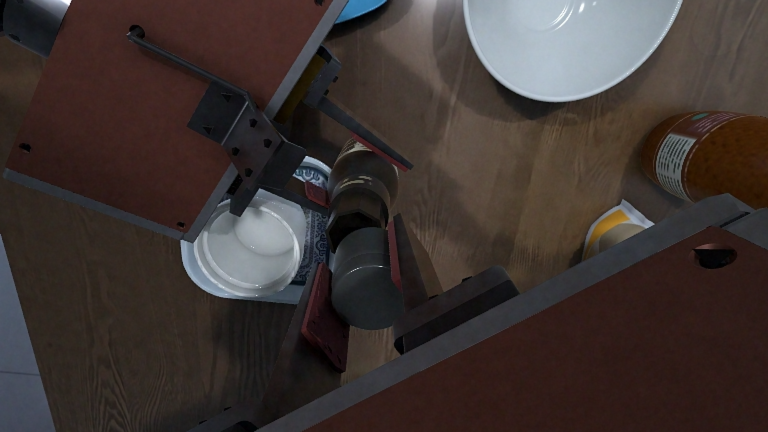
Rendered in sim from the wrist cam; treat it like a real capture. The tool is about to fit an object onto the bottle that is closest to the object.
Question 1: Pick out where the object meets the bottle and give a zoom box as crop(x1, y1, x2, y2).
crop(290, 180, 450, 340)
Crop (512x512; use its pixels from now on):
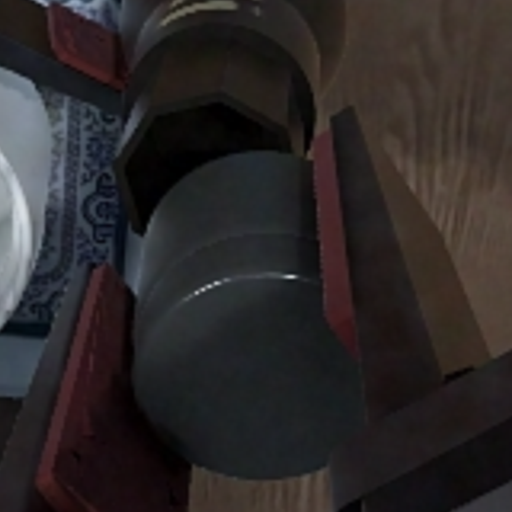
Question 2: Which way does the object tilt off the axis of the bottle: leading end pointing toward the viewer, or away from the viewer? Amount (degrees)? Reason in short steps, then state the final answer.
If it were straight, the object would be seen about 28° from end-on
It's seen about 32° from end-on
Its back end leans 32 - 28 = 4° away from the viewer, so its leading end points toward the viewer
Answer: toward, 4°
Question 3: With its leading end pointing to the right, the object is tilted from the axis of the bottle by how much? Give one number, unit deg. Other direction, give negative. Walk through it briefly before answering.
Leading end at (262, 257)
20 mm back along its center line: (266, 347)
If it were straight, that would be at (257, 338)
The difference has a component of 9.5 px to the right
At about 8.59 px/mm, that's 9.5 / 8.59 = 1.1 mm
Its back end leans asin(1.1 / 20) = 3° that way, so its leading end points to the left
Answer: -3
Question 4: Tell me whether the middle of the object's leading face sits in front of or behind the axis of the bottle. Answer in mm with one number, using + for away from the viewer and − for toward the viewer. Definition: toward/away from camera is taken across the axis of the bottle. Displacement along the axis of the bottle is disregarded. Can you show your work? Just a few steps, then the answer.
Leading end at (262, 257), bottle at (208, 181)
Gap along the axis ≈ 5.8 mm
Pushed straight on, it lands at (263, 236)
Its miss has a component of 49.4 px away from the viewer
Scale that way ≈ 6.68 px/mm
Offset = 49.4 / 6.68 = 7.4 mm
Answer: 7.4
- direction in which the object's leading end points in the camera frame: [-0.05, -0.42, 0.91]
